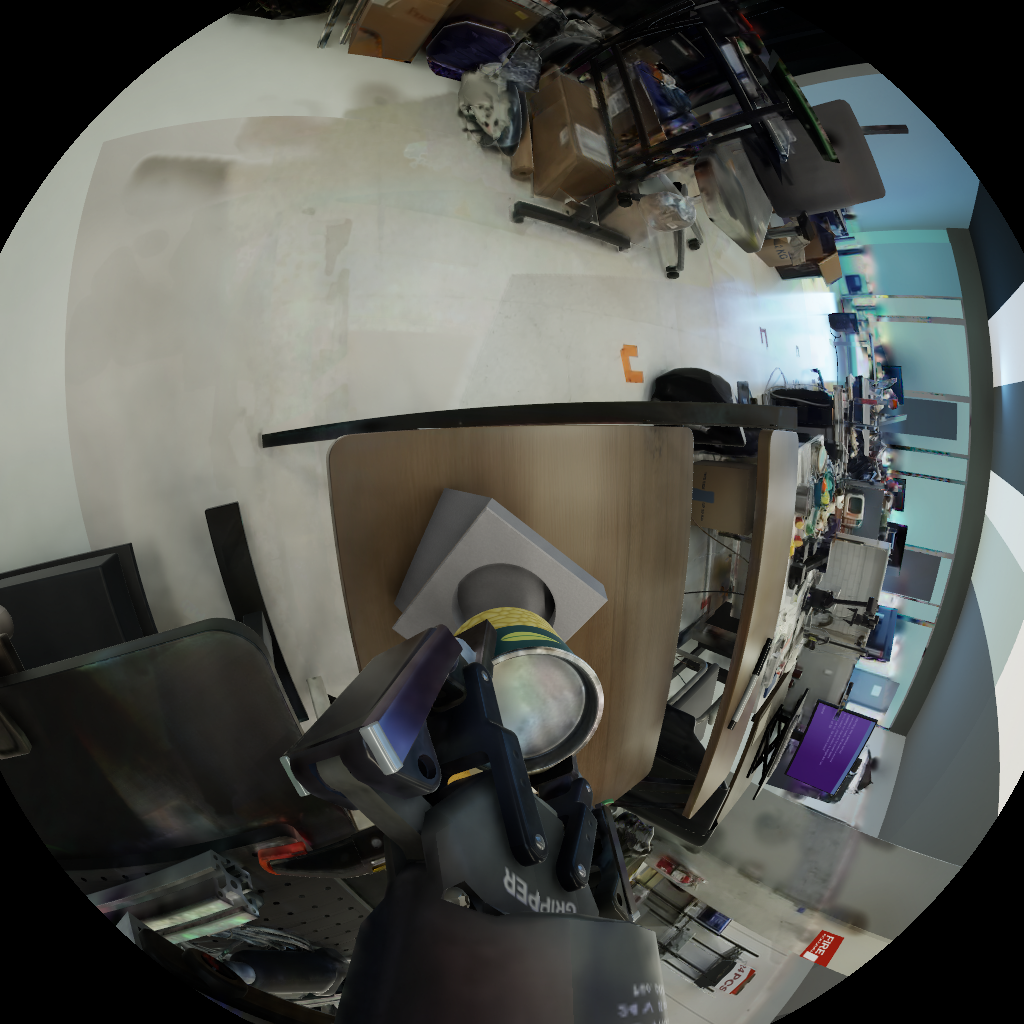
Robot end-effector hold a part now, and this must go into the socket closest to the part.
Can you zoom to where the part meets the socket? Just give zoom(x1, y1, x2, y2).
zoom(300, 460, 610, 770)
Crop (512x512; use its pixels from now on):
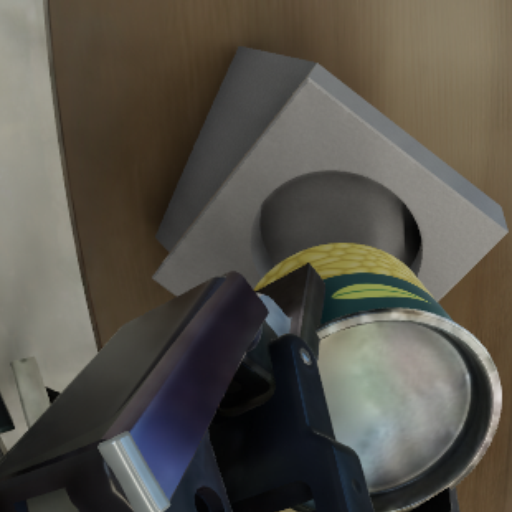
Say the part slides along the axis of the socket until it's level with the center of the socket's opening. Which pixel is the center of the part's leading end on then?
x=348, y=275
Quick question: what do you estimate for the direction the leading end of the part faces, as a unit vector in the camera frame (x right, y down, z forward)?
[-0.20, -0.08, 0.98]
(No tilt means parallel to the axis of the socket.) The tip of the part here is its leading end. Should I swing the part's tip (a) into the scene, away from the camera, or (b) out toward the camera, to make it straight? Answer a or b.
b
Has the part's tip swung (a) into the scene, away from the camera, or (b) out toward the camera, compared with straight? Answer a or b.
a
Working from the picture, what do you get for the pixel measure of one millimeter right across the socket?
2.7
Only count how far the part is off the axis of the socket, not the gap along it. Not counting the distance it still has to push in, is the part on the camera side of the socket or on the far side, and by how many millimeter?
On the far side, 9.2 mm.
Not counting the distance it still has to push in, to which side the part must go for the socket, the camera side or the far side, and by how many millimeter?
To the camera side, 9.2 mm.
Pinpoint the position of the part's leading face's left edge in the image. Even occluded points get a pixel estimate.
x=239, y=321
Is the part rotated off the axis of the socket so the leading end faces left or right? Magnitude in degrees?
left, 14.6 degrees
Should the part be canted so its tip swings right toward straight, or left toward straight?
Right
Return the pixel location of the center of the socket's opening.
x=335, y=250
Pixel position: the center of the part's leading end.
x=337, y=333
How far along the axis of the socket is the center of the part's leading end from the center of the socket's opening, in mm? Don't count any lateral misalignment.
37.2 mm
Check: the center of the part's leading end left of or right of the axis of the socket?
right
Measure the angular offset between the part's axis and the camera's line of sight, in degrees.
28.3 degrees
